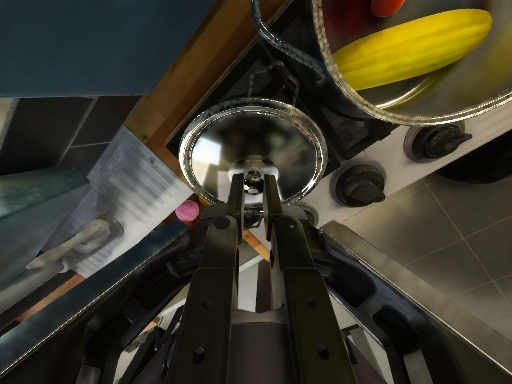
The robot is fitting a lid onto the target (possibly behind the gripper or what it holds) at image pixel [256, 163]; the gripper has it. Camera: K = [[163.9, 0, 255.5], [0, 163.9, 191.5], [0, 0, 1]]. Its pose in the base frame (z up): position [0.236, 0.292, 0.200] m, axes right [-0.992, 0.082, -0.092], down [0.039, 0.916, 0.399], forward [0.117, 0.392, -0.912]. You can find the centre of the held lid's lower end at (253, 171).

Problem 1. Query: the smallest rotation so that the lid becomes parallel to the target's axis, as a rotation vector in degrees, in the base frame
[27, 3, 0]
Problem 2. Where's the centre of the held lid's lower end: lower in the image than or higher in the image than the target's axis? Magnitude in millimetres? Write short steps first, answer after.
Leading end at (253, 171), target at (256, 163)
Gap along the axis ≈ 23.7 mm
Pushed straight on, it lands at (256, 163)
Its miss has a component of 0.2 px toward the top of the picture
Scale that way ≈ 1.16 px/mm
Offset = 0.2 / 1.16 = 0.2 mm
Answer: 0.2 mm higher
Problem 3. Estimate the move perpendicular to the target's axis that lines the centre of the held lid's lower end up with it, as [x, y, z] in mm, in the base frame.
[-0.2, 0.2, 0.0]
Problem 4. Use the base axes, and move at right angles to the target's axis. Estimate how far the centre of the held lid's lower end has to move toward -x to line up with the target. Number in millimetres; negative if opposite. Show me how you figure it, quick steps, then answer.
Move to the right ≈ 0.2 mm, along [-1.00, 0.08, 0.00]
Move toward the bottom of the picture ≈ 0.2 mm, along [0.08, 1.00, 0.00]
x: 0.2 × -1.0 + 0.2 × 0.08 = -0.2 mm
Answer: 0.2
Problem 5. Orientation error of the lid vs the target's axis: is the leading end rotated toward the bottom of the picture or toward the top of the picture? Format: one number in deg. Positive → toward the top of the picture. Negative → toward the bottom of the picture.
26
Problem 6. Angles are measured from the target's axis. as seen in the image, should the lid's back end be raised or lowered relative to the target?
it should be raised.
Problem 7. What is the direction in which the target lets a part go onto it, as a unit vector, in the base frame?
[0.00, 0.00, -1.00]
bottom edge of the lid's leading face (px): (253, 207)
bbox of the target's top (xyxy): [198, 95, 317, 214]
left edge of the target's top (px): (198, 162)
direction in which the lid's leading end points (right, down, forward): [-0.01, -0.77, 0.64]
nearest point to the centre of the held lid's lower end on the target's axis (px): (253, 171)
